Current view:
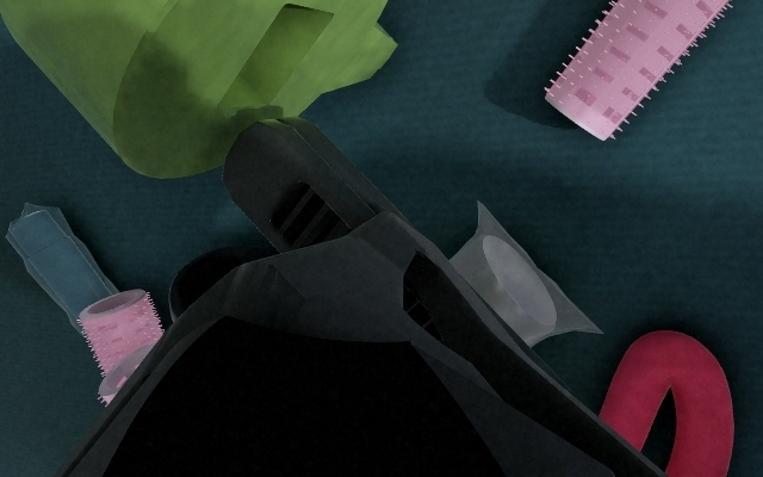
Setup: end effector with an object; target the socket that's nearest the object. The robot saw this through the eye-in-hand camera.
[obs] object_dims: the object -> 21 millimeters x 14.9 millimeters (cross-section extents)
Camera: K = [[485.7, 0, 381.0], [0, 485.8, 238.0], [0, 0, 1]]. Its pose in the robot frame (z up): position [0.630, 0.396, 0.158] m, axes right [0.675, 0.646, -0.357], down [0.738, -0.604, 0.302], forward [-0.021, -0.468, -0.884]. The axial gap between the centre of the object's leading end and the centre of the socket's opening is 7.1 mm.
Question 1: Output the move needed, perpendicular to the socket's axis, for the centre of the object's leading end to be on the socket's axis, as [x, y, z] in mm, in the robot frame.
[0.0, 16.4, -1.9]

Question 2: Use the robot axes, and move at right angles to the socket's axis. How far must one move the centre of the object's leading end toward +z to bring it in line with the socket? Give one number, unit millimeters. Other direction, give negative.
-1.9

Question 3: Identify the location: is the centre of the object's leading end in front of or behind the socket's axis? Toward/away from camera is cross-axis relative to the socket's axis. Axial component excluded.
behind

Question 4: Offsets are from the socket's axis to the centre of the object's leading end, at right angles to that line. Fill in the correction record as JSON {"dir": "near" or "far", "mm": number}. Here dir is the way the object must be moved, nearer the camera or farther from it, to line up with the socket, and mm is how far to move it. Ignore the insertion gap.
{"dir": "near", "mm": 5.8}

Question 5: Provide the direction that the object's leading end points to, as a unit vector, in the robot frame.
[-1.00, -0.05, -0.06]

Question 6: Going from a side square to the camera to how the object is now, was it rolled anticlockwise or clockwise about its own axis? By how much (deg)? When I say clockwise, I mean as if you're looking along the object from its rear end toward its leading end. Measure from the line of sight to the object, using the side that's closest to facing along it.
anticlockwise, 34°

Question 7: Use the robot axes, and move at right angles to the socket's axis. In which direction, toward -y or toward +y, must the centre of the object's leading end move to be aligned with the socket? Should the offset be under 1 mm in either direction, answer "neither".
+y

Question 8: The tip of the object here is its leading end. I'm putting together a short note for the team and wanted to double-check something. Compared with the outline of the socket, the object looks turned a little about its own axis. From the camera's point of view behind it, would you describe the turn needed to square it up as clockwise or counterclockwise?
Clockwise

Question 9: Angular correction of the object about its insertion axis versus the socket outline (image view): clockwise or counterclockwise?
clockwise

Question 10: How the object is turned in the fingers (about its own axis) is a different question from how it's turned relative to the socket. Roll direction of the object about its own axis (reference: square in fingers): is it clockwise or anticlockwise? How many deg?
anticlockwise, 8°

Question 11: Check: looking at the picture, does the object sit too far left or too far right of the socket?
Too far left

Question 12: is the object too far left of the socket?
yes

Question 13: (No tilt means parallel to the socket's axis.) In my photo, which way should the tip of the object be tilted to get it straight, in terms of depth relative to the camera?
Toward the camera

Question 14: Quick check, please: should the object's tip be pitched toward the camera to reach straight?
Yes

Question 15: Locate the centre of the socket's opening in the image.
(276,60)

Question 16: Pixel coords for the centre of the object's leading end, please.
(253,140)

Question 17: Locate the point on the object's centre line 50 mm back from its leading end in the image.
(408,305)

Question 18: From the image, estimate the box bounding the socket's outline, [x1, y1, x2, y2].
[214, 2, 335, 109]

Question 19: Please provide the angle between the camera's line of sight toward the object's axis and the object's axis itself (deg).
66°

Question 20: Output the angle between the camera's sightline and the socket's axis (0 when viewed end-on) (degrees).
66°

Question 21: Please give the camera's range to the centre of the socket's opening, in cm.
11.1 cm

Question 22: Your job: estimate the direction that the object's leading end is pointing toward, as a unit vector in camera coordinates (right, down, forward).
[-0.69, -0.72, 0.10]

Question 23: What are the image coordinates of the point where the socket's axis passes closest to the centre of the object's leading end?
(299,84)

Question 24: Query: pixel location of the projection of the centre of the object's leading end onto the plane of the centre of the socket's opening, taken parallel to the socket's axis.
(232,117)

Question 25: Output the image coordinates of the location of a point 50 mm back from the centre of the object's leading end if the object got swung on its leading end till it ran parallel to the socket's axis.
(405,306)
